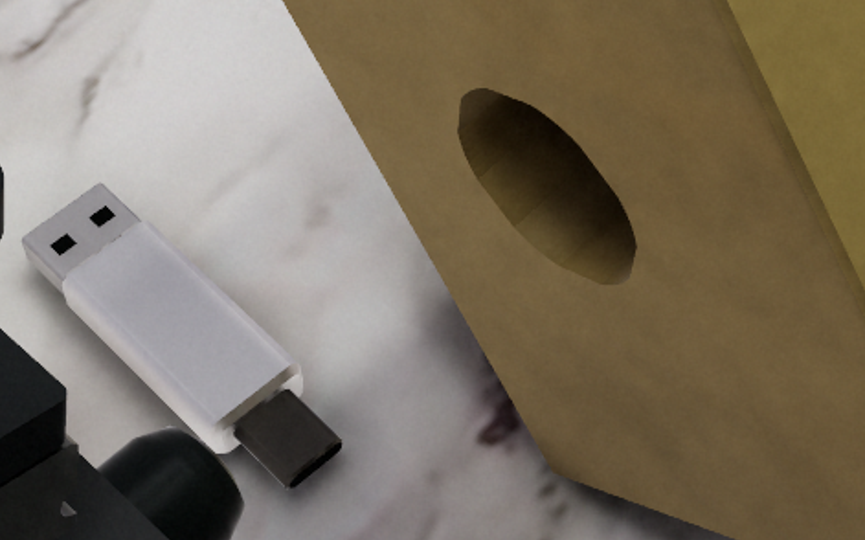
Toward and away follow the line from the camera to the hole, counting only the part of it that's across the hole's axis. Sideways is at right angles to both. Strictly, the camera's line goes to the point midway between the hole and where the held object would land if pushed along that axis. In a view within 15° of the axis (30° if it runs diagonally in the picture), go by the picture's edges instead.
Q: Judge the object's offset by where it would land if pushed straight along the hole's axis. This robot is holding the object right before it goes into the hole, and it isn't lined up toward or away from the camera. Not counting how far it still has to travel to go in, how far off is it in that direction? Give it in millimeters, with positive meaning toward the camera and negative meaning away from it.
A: +3.1 mm
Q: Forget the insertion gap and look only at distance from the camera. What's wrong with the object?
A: Too close to the camera.
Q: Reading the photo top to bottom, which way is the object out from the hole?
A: Toward the top
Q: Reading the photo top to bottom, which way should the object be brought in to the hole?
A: Toward the bottom
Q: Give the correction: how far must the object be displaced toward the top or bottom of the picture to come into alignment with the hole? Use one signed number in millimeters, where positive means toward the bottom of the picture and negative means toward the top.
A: +1.3 mm
